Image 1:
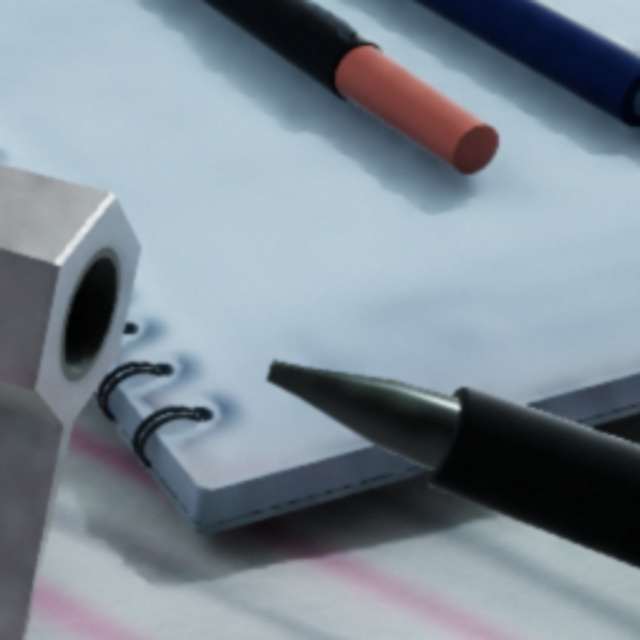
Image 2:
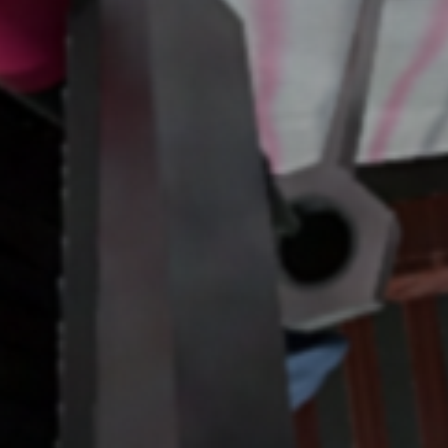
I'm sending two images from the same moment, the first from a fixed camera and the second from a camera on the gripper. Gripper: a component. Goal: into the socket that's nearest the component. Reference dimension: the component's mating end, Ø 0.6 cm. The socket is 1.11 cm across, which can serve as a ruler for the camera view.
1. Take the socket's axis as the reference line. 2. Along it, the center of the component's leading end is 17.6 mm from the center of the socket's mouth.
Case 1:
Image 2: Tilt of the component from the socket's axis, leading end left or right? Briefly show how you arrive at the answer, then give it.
Leading end at (291, 227)
50 mm back along its center line: (59, 49)
If it were straight, that would be at (206, 161)
The difference has a component of 153.6 px left
At about 12.07 px/mm, that's 153.6 / 12.07 = 12.7 mm
Its rear end leans asin(12.7 / 50) = 15° that way, so its leading end points right
=> right
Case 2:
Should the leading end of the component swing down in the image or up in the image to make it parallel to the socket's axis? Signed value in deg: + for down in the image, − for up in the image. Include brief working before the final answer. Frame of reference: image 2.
Leading end at (291, 227)
50 mm back along its center line: (59, 49)
If it were straight, that would be at (206, 161)
The difference has a component of 134.0 px up in the image
At about 12.08 px/mm, that's 134.0 / 12.08 = 11.1 mm
Its rear end leans asin(11.1 / 50) = 13° that way, so its leading end points down in the image
=> -13
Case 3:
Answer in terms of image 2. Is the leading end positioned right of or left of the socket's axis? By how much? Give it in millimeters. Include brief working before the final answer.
Leading end at (291, 227), socket at (309, 242)
Gap along the axis ≈ 17.6 mm
Pushed straight in, it lands at (309, 240)
Its miss has a component of 0.2 px left
Scale that way ≈ 7.6 px/mm
Offset = 0.2 / 7.6 = 0.0 mm
=> 0.0 mm
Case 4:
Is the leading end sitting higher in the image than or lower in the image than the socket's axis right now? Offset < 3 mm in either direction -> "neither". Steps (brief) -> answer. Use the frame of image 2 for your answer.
Leading end at (291, 227), socket at (309, 242)
Gap along the axis ≈ 17.6 mm
Pushed straight in, it lands at (309, 240)
Its miss has a component of 2.0 px up in the image
Scale that way ≈ 7.51 px/mm
Offset = 2.0 / 7.51 = 0.3 mm
=> neither
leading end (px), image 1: (270, 370)
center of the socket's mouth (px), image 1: (91, 314)
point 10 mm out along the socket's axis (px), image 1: (190, 344)
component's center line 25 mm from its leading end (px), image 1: (544, 471)
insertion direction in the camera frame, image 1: [-0.86, -0.25, 0.44]
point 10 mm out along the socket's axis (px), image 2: (300, 235)
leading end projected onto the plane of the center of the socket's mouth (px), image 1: (91, 317)
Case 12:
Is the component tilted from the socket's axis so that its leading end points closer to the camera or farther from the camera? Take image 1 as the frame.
closer
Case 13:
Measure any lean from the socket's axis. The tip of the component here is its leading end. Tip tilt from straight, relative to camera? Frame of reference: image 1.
19° toward the camera.
